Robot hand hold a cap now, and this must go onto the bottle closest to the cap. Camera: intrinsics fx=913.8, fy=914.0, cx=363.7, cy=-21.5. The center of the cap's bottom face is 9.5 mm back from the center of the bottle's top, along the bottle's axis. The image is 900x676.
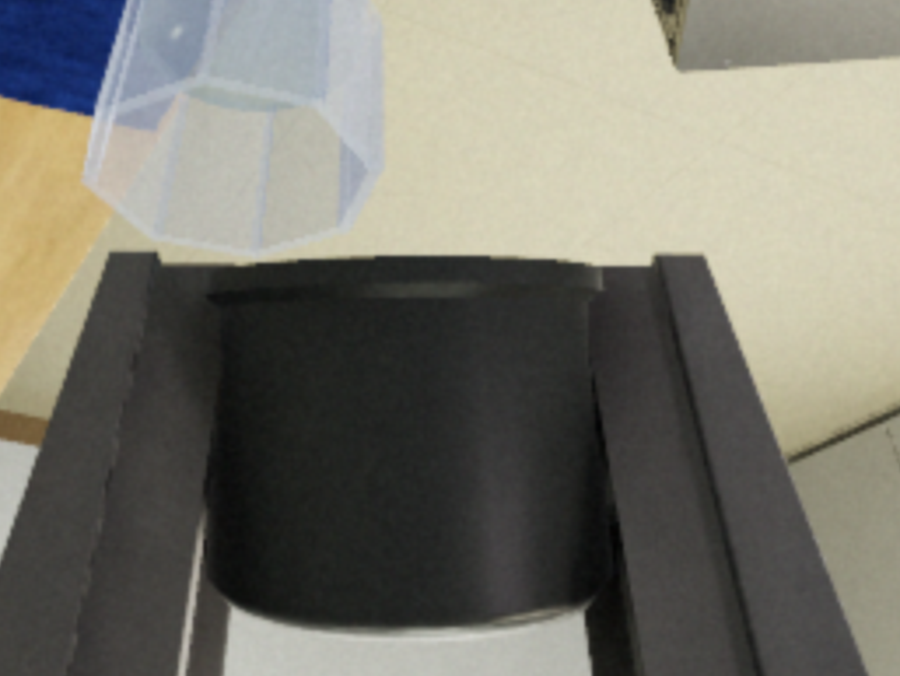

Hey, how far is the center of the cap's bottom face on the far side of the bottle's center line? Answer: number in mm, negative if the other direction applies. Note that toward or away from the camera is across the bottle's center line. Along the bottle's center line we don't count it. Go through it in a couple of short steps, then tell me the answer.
Leading end at [401, 275], bottle at [230, 177]
Gap along the axis ≈ 9.5 mm
Pushed straight on, it lands at [398, 192]
Its miss has a component of 8.6 px away from the camera
Scale that way ≈ 5.67 px/mm
Offset = 8.6 / 5.67 = 1.5 mm
So: 1.5
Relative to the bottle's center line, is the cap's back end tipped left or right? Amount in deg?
2 degrees right
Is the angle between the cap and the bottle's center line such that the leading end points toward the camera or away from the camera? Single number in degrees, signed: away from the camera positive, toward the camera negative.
-25
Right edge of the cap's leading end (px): [593, 274]
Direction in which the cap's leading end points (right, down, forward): [-0.01, -0.92, 0.38]
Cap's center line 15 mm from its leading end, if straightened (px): [406, 435]
